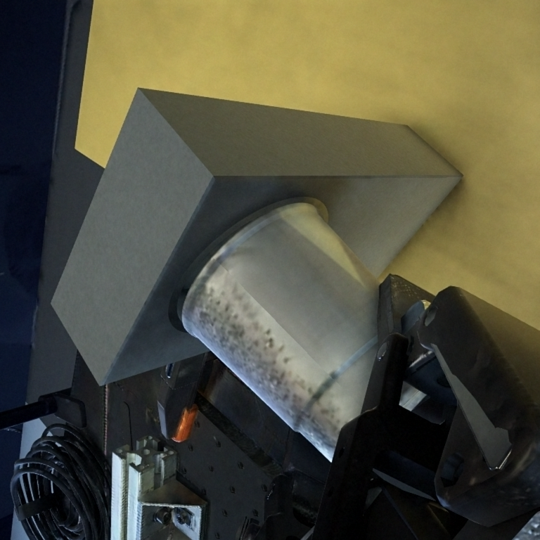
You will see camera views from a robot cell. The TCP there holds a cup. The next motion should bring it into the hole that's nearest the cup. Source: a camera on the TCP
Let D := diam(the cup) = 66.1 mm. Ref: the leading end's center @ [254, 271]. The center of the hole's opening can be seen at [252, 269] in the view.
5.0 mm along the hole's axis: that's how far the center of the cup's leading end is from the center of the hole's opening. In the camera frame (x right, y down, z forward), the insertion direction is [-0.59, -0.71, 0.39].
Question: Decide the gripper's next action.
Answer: Tilt the cup's tail end 4° left, pivoting on its leading end. Move the cup 8.7 mm away from the camera. Then push it straight in.
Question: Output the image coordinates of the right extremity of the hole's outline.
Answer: [320, 214]
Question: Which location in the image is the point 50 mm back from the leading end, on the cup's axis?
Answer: [348, 370]
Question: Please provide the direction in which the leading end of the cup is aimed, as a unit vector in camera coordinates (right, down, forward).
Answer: [-0.64, -0.66, 0.39]
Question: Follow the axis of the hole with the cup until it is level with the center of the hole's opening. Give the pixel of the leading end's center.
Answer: [246, 261]
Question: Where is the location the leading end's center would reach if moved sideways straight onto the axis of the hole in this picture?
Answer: [260, 278]
